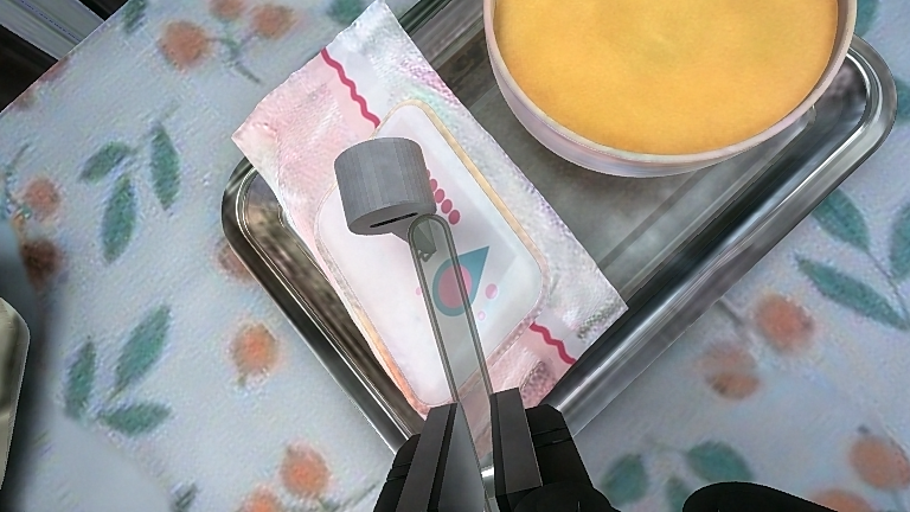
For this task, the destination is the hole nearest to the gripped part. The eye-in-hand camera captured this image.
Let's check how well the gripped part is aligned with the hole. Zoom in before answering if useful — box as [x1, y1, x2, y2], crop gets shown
[300, 150, 520, 370]
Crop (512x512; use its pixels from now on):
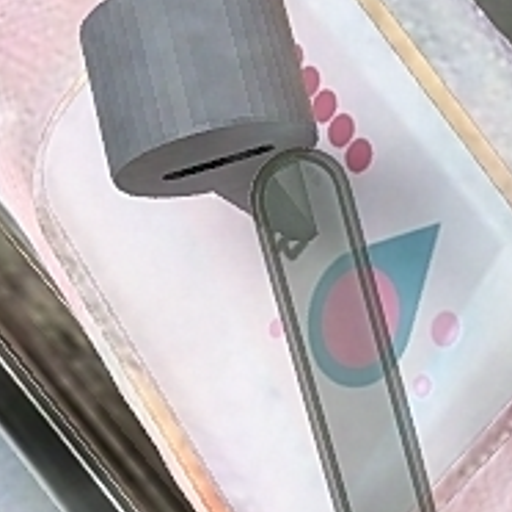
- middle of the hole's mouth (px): (218, 163)
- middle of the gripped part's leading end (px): (286, 149)
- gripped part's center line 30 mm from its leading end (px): (369, 446)
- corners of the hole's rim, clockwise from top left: (159, 176), (271, 143), (276, 149), (167, 182)
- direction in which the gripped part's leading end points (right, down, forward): [-0.27, -0.96, -0.01]
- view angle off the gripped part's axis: 83.6°
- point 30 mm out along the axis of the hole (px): (293, 469)
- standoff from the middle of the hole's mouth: 0.5 mm
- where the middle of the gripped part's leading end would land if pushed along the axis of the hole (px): (285, 144)
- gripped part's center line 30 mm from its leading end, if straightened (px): (366, 455)
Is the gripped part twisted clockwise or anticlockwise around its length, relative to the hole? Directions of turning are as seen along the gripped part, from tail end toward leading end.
anticlockwise
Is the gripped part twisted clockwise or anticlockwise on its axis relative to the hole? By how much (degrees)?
anticlockwise, 18.6°
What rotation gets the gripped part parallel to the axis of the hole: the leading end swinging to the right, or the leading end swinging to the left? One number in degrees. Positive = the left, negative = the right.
-1.4
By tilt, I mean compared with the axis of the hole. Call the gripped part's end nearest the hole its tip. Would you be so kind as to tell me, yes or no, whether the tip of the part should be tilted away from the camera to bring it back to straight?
Yes
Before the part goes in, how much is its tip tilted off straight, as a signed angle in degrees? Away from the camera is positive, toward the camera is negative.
-10.3°
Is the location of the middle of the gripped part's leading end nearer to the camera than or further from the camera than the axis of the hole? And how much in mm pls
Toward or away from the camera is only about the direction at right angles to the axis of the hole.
nearer, 0.6 mm
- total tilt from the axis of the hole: 10.4°
